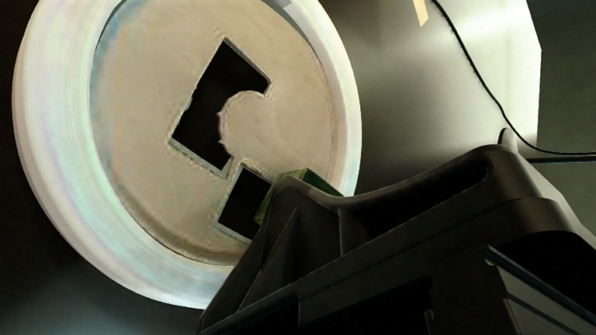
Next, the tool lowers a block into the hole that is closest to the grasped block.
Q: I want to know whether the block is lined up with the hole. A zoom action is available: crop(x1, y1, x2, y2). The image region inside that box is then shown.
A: crop(190, 100, 410, 320)
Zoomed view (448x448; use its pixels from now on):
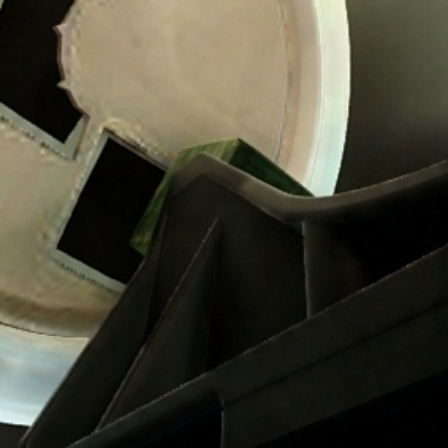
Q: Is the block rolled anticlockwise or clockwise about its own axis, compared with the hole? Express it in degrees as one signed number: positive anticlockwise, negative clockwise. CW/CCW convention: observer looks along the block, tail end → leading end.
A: -7
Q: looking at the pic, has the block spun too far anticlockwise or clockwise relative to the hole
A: clockwise
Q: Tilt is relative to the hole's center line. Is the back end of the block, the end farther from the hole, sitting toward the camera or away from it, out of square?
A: Toward the camera
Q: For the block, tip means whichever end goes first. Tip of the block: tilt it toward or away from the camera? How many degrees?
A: Toward, 13°
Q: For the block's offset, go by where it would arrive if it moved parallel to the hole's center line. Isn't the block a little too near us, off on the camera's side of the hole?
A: No
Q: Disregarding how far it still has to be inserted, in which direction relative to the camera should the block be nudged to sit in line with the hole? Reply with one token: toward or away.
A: toward
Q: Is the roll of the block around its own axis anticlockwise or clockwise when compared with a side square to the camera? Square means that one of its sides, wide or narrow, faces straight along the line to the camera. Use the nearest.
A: Clockwise
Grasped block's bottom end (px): (195, 224)
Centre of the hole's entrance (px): (133, 221)
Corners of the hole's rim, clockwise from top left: (104, 125), (203, 189), (159, 310), (47, 259)
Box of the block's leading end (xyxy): [124, 147, 258, 301]
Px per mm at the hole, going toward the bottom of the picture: 4.0
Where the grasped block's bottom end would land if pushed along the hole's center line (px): (185, 223)
